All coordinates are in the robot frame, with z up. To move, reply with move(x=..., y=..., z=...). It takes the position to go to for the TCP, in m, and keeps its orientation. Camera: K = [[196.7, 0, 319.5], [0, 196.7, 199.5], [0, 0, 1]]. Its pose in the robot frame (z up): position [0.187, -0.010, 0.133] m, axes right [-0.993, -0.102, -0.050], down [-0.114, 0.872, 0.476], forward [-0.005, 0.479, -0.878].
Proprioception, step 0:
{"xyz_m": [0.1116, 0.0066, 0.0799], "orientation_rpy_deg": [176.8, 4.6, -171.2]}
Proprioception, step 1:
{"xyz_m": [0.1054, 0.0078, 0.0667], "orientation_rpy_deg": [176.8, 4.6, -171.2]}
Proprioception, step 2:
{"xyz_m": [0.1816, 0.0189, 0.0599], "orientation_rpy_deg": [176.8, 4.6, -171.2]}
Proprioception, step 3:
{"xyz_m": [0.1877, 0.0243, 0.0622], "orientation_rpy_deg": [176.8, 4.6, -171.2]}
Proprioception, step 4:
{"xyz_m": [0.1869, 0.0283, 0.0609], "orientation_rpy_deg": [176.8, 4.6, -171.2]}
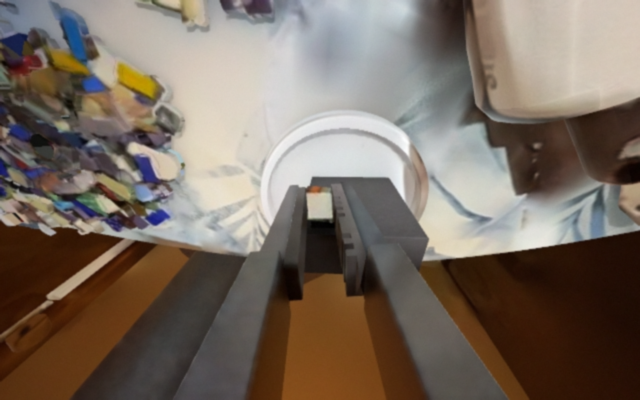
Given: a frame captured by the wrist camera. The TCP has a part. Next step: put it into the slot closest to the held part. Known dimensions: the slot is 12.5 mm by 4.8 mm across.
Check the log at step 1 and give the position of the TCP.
[0.1054, 0.0078, 0.0667]
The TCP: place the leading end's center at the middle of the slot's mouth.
move(x=0.1848, y=0.0318, z=0.0604)
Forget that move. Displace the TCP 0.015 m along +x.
move(x=0.2019, y=0.0283, z=0.0609)
